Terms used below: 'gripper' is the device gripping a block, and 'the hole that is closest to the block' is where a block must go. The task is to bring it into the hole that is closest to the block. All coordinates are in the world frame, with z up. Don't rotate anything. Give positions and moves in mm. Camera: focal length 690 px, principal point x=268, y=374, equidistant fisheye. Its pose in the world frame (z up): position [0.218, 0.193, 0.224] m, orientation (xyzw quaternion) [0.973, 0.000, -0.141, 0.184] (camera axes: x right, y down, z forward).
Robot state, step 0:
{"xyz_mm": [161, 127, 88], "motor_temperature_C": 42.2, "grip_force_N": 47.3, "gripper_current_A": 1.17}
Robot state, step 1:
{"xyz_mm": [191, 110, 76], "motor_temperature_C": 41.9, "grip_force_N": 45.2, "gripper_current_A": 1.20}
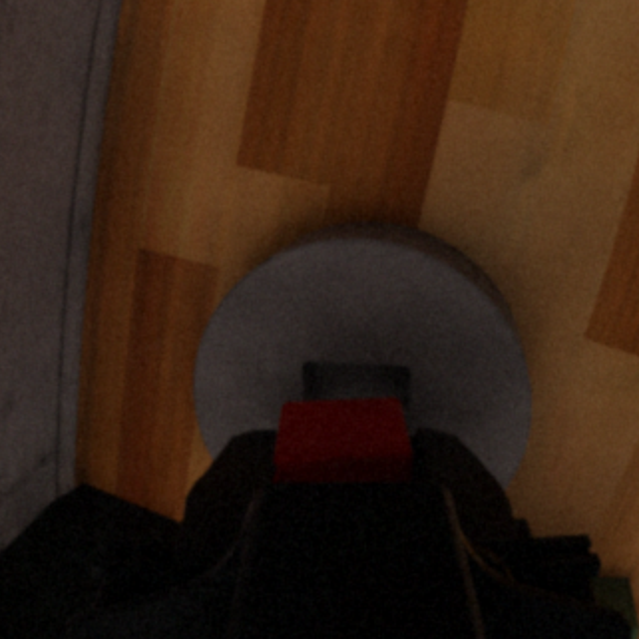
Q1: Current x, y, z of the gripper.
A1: [191, 110, 76]
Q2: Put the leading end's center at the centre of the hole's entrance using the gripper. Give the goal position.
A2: [191, 110, 54]
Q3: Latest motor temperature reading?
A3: 41.9 C
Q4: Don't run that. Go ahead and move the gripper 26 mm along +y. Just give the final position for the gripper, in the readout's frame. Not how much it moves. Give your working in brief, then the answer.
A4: Now at [191, 110, 76]
Move by [0, 26, 0]
x: 191 + 0 = 191
y: 110 + 26 = 136
z: 76 + 0 = 76
Answer: [191, 136, 76]
